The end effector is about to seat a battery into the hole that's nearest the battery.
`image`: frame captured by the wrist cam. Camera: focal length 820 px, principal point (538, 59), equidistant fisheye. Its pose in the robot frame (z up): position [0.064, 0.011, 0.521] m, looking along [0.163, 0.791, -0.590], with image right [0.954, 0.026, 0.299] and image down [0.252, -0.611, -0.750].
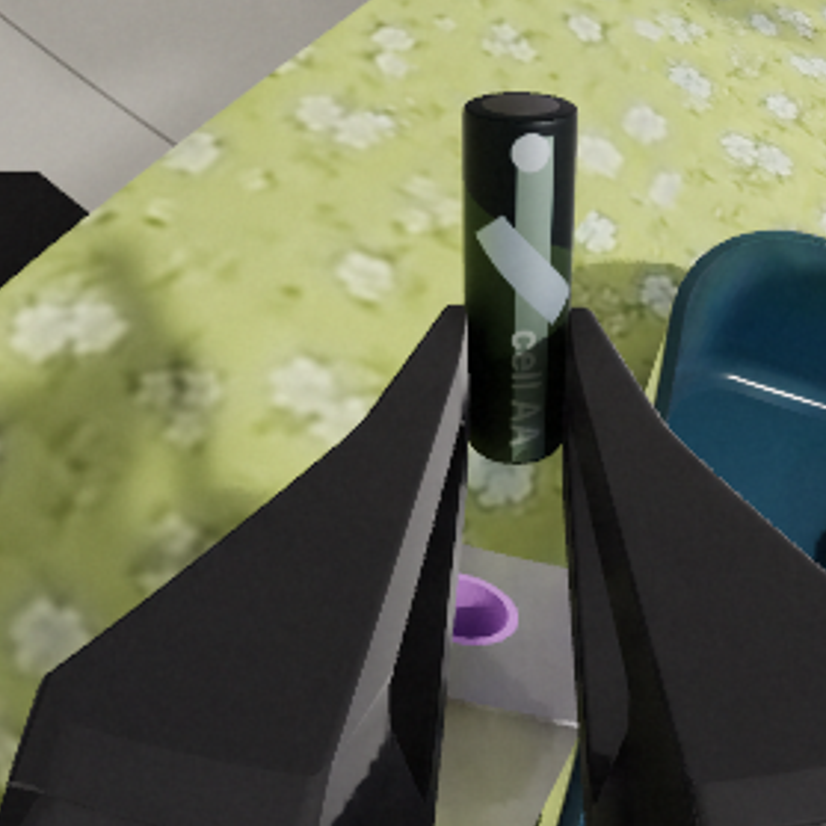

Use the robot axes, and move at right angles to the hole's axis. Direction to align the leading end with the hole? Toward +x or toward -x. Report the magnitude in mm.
+x, 0.6 mm

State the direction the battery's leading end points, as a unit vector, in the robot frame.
[0.26, -0.43, -0.86]

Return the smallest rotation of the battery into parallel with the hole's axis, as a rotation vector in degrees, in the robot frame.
[-10, 12, -9]

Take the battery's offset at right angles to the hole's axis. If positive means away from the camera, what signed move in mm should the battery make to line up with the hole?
+5.5 mm

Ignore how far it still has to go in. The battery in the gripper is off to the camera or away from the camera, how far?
To the camera, 5.5 mm.

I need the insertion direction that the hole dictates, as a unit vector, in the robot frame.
[0.00, -0.60, -0.80]

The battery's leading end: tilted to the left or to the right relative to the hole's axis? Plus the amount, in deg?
Right, 12°

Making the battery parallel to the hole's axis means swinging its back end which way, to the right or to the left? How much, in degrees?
Right, 12°

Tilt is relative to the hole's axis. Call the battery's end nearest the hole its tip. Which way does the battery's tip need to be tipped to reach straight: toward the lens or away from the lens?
Toward the lens, by 14°.

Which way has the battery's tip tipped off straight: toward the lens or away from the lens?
Away from the lens, by 14°.

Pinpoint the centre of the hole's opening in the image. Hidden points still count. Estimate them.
(460, 606)

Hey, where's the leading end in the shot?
(515, 443)

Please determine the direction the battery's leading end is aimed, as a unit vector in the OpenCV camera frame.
[-0.02, 0.98, 0.21]

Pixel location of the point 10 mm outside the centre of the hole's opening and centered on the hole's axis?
(473, 562)

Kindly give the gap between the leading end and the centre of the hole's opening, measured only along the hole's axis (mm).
36.1 mm

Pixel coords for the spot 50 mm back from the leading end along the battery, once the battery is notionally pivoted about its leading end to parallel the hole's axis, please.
(609, 106)

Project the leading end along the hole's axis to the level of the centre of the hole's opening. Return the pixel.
(459, 627)
